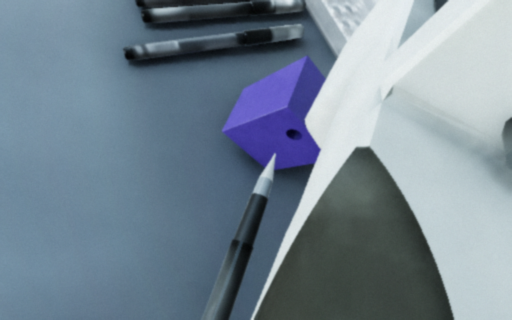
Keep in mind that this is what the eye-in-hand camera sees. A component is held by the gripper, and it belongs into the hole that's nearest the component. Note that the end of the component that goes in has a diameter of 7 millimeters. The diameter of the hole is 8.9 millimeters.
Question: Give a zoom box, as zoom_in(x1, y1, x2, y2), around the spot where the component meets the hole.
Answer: zoom_in(230, 80, 360, 210)
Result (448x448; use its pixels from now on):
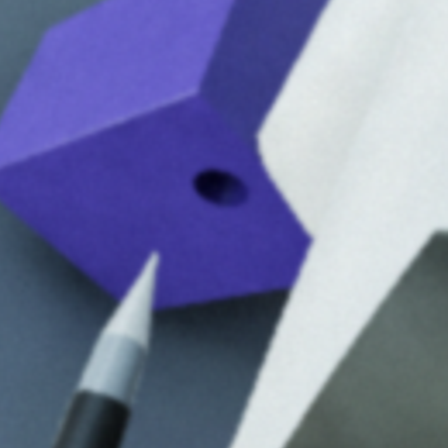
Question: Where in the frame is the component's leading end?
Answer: (155, 254)
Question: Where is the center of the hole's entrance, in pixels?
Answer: (221, 188)
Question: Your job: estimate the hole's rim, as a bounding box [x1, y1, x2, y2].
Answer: [193, 169, 249, 207]
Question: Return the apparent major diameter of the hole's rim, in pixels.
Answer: 58 px
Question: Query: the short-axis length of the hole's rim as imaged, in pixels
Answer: 34 px
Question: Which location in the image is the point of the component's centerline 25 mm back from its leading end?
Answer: (99, 411)
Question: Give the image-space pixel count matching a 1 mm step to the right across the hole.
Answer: 6.5
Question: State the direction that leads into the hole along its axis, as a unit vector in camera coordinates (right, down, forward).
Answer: [0.34, -0.81, 0.47]
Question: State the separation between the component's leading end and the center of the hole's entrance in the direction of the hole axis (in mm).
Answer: 17.2 mm
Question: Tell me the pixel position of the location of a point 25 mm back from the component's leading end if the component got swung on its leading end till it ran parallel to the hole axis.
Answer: (96, 408)
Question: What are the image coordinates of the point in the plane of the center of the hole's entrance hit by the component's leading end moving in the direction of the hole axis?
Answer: (191, 163)
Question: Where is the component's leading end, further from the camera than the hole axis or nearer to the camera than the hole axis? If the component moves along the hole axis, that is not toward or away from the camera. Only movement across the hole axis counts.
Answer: nearer
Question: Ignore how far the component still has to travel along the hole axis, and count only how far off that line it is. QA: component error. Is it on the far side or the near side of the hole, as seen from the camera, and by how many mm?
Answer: Near side, 3.6 mm
